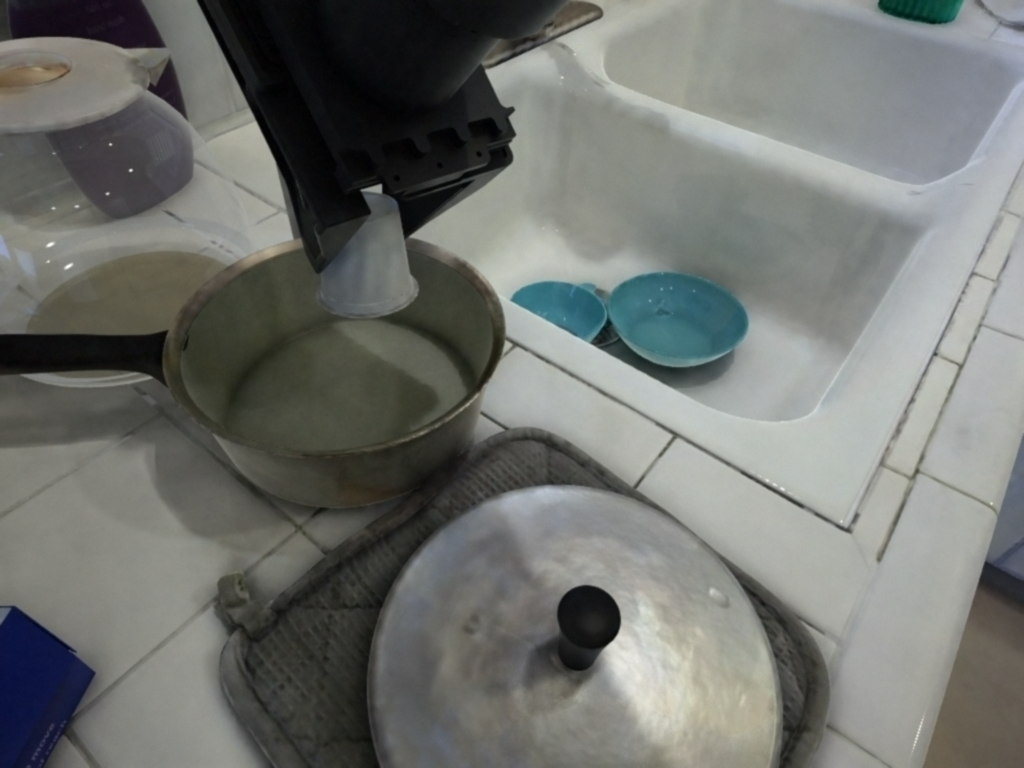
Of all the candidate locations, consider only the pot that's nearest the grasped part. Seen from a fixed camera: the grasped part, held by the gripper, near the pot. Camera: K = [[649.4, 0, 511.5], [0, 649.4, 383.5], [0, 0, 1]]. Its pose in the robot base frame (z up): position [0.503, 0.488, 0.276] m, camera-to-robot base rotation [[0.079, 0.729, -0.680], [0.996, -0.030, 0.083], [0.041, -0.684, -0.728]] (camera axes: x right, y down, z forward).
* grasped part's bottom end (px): (368, 291)
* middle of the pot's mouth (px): (340, 325)
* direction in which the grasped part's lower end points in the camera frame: [-0.02, 0.78, 0.62]
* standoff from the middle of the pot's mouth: 5.0 mm
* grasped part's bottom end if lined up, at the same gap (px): (339, 318)
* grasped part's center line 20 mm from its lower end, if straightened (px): (363, 259)
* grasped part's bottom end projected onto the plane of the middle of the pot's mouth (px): (369, 298)

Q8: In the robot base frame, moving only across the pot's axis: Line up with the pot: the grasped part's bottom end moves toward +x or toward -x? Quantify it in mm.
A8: 20.8 mm +x

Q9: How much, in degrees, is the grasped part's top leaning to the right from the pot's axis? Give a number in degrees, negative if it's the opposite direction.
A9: 1

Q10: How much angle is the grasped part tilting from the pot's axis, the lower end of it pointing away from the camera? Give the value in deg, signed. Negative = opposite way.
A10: -8

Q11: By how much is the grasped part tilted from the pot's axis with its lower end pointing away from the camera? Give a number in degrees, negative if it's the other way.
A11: -8

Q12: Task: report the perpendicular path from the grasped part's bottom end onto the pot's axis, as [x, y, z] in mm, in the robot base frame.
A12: [20.8, -12.4, 0.0]

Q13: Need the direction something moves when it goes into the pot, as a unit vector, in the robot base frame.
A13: [0.00, 0.00, -1.00]

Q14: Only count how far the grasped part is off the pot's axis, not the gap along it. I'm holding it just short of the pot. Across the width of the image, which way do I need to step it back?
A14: To the left.

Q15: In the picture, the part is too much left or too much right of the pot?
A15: Too much right

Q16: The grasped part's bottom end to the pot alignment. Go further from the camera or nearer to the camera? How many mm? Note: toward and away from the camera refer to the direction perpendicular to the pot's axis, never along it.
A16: 18.0 mm nearer
